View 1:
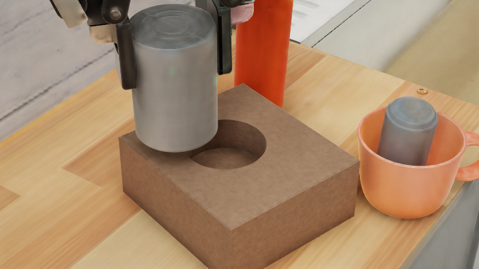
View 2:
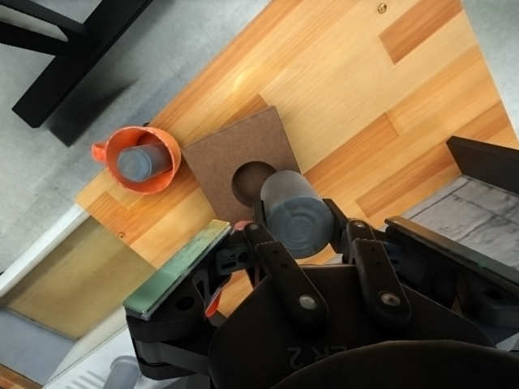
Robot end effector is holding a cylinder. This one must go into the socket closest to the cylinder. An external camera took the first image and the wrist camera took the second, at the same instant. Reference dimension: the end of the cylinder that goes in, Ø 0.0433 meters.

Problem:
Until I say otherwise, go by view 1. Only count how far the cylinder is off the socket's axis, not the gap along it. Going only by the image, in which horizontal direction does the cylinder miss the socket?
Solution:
Leftward

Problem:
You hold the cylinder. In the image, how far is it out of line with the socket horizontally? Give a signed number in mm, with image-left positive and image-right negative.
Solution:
+25.2 mm

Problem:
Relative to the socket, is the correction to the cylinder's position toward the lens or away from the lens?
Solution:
Away from the lens
